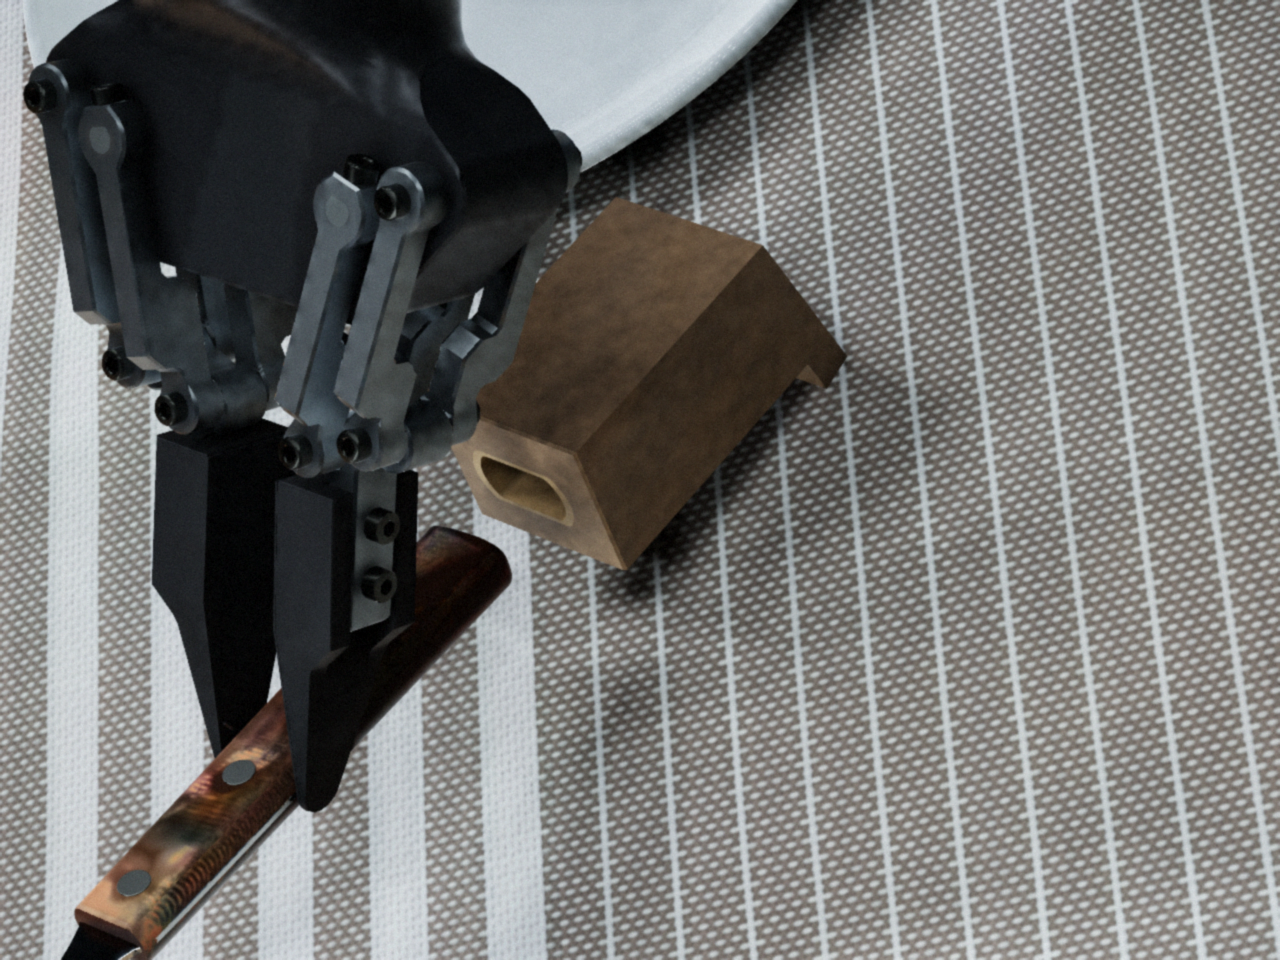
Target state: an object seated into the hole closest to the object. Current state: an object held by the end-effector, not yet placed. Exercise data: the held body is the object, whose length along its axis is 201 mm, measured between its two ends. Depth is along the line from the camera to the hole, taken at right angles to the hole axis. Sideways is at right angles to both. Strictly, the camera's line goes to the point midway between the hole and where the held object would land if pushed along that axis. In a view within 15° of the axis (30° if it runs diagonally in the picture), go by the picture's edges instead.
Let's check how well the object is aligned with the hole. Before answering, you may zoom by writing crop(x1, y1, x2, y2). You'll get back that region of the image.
crop(300, 410, 620, 730)
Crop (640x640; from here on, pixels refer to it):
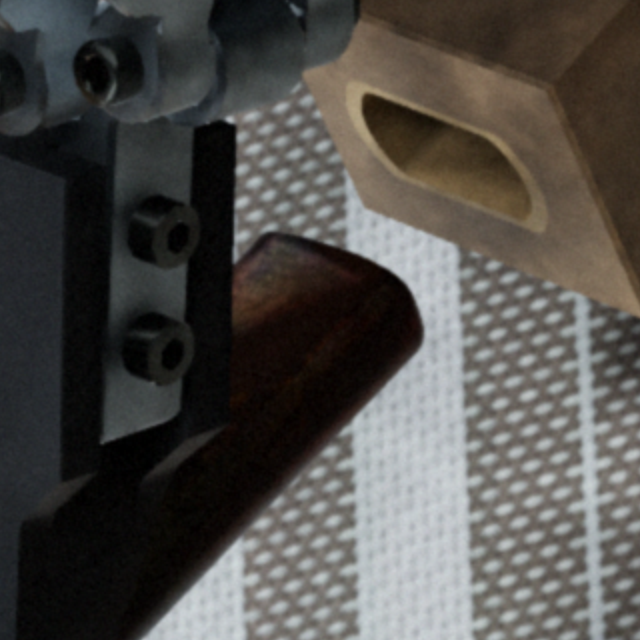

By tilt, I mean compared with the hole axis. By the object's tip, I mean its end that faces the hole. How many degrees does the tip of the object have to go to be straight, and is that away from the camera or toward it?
5.8°, toward the camera

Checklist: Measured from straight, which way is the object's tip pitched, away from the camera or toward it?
The tip is pitched 5.8° away from the camera.

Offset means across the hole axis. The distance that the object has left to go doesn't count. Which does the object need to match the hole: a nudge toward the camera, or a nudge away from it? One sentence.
It needs a nudge toward the camera.

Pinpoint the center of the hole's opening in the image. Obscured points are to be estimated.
(446, 156)

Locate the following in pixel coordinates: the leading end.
(356, 275)

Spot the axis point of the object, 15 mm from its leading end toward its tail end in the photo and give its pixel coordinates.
(251, 387)

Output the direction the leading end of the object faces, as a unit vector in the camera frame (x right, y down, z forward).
[0.58, -0.63, 0.51]

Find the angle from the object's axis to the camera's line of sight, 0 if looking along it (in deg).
61.2

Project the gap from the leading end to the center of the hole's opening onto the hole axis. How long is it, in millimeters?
9 mm

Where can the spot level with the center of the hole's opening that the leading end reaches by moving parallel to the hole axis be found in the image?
(422, 201)

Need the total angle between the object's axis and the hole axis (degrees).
5.9
